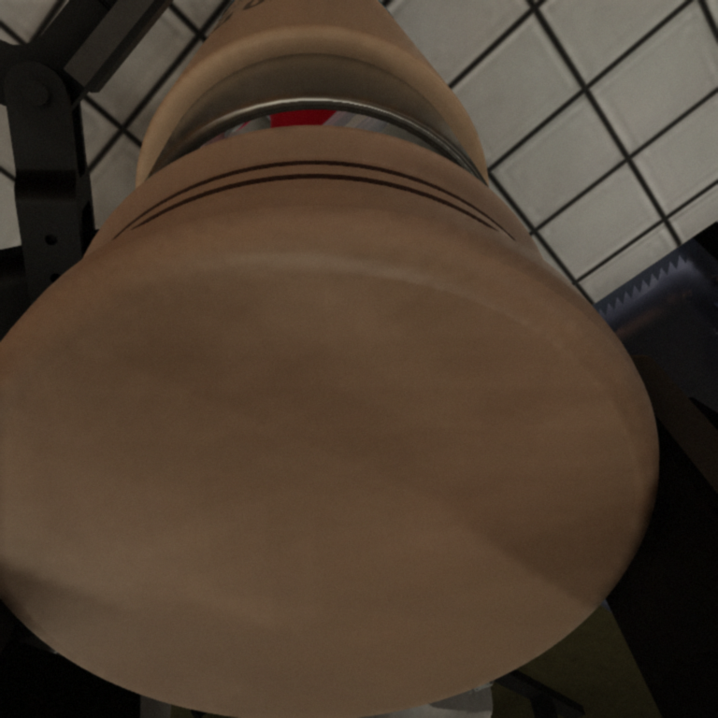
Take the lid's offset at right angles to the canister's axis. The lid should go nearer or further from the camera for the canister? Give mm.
Nearer, 4 mm.
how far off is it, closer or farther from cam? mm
farther, 4 mm
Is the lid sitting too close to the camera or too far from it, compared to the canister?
Too far
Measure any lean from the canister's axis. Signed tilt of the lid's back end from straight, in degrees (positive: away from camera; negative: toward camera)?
-5°
